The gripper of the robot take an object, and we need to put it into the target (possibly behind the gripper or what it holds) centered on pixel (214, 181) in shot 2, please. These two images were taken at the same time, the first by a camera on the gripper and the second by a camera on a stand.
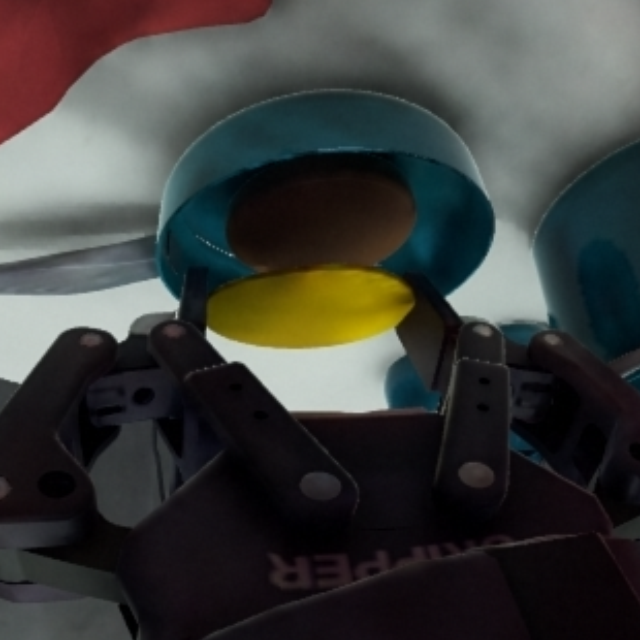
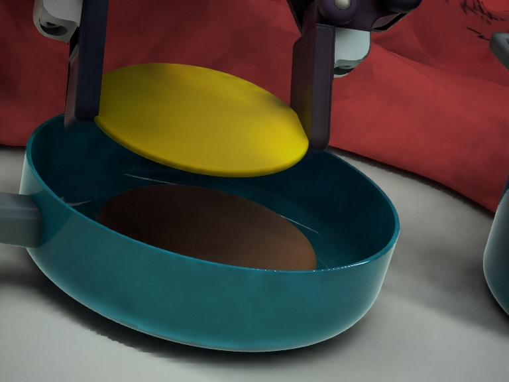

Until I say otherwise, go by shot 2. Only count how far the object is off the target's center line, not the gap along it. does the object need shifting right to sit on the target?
yes

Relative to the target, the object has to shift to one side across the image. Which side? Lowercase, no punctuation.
right

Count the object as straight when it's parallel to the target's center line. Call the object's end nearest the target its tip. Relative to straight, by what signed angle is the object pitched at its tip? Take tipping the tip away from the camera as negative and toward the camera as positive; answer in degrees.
-5°

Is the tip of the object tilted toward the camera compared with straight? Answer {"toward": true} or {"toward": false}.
{"toward": false}
